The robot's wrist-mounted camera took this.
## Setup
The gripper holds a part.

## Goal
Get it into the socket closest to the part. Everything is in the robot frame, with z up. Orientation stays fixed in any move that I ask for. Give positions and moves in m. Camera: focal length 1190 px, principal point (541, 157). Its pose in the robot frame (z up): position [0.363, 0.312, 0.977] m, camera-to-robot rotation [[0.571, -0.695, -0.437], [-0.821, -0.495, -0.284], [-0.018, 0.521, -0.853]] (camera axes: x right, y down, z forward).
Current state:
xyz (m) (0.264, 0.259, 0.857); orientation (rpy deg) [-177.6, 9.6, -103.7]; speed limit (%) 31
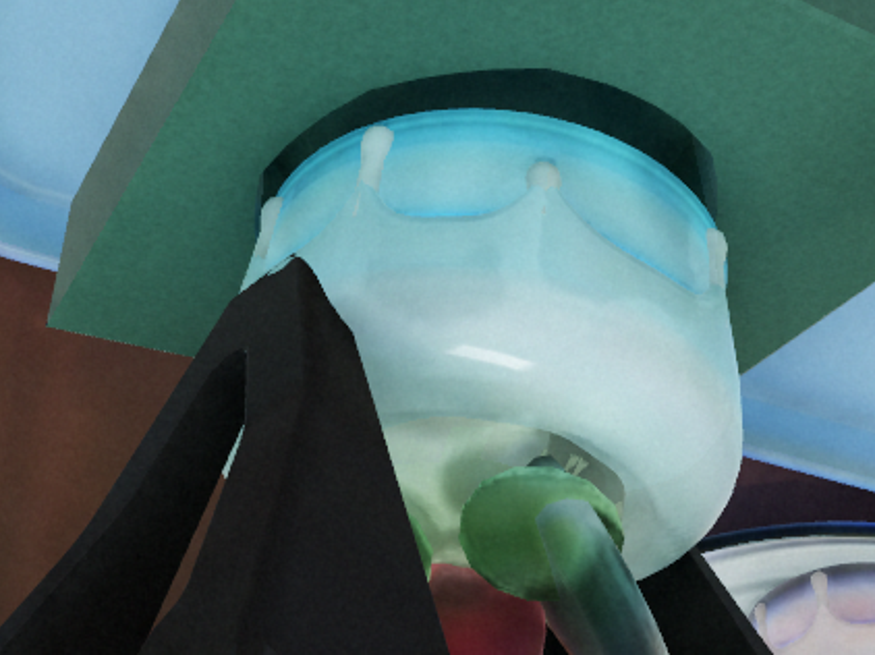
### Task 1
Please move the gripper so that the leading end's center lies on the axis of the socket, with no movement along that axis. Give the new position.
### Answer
(0.264, 0.259, 0.857)

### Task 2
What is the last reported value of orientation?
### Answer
[-177.6, 9.6, -103.7]
